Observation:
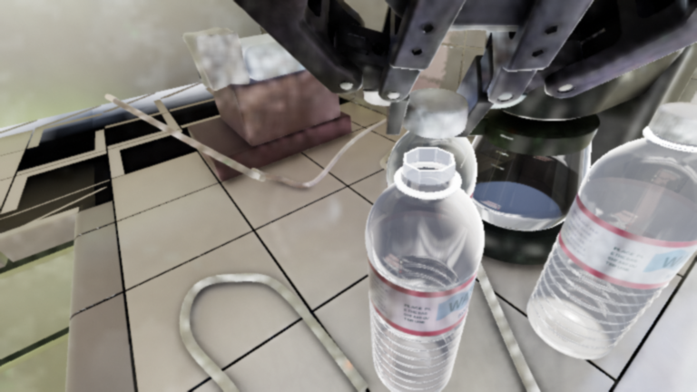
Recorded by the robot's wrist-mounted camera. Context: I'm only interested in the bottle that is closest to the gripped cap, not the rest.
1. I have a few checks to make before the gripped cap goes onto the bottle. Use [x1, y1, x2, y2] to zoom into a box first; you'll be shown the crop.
[380, 100, 510, 230]
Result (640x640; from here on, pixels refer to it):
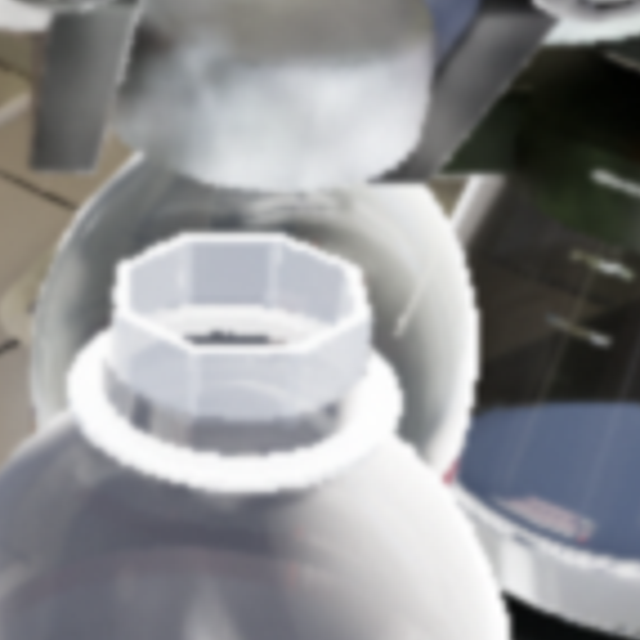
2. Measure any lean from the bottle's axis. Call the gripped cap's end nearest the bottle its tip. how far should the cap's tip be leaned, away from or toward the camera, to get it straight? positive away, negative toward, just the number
-4°
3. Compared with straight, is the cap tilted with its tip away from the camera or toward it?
It's tilted with its tip away from the camera.
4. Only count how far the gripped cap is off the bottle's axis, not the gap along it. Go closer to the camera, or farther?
Closer.
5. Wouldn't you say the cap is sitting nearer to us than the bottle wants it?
No
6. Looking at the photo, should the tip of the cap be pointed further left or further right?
It should be pointed further right.
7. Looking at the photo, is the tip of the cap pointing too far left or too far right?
It's pointing too far left.
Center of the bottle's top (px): (238, 288)
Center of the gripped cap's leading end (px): (256, 113)
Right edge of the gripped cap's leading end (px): (418, 130)
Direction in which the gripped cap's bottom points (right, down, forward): [0.01, 0.75, 0.67]
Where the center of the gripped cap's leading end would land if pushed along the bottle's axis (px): (246, 223)
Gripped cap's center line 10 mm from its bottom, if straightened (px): (265, 10)
